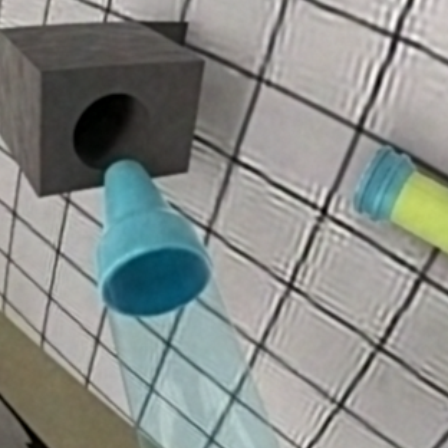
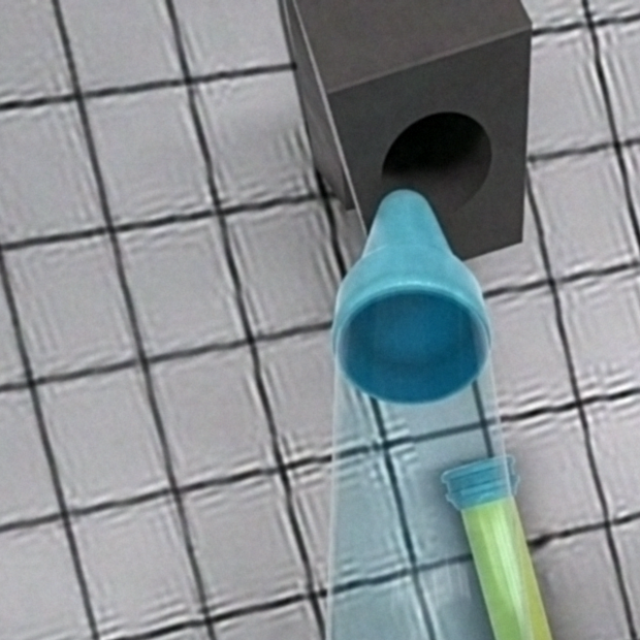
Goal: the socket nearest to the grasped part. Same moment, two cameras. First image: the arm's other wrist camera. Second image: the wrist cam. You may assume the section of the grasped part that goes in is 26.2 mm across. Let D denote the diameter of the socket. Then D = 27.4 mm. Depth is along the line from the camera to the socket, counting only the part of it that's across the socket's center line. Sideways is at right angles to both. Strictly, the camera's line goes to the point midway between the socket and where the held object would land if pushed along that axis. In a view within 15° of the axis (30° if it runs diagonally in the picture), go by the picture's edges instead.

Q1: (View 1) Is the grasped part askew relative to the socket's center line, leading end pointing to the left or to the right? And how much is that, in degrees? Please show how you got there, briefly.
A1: Leading end at [123, 173]
50 mm back along its center line: [161, 297]
If it were straight, that would be at [206, 264]
The difference has a component of 55.7 px to the left
At about 3.84 px/mm, that's 55.7 / 3.84 = 14.5 mm
Its rear end leans asin(14.5 / 50) = 17° that way, so its leading end points to the right
So: Right, 17°
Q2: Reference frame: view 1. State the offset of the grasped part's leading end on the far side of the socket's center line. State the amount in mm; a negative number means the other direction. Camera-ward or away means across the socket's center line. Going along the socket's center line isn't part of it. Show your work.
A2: View 1: leading end at [123, 173], socket at [112, 132]
View 2: leading end at [404, 214], socket at [437, 170]
Let g be the gap along the axis, d the offset away from view 1's camera, and s the offset to the right in view 1
s ≈ -6.4 mm
In view 1 it looks 11.8 mm out along the axis: 0.58 g + 0.81 d + 0.02 s = 11.8
In view 2 it looks -10.6 mm across the axis (right is positive): -0.87 d + 0.5 s = -10.6
Solving: g = 8.7 mm, d = 8.5 mm
So: 8.5
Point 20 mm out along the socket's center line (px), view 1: [140, 160]
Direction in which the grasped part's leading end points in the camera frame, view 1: [-0.23, -0.72, 0.66]
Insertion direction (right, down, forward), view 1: [-0.46, -0.54, 0.71]
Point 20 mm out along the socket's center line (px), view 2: [461, 233]
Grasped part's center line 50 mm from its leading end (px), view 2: [413, 368]
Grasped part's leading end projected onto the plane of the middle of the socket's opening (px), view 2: [395, 187]
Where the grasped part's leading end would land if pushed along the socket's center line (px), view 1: [112, 161]
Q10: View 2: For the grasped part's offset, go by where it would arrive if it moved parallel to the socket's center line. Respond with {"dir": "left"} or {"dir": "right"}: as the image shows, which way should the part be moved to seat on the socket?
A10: {"dir": "right"}
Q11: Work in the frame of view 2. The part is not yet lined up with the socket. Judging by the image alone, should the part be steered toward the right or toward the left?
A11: Toward the right
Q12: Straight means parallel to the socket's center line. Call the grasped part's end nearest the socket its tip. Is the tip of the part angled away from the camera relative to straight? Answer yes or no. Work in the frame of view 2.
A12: yes
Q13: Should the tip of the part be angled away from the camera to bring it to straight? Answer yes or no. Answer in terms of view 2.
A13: no
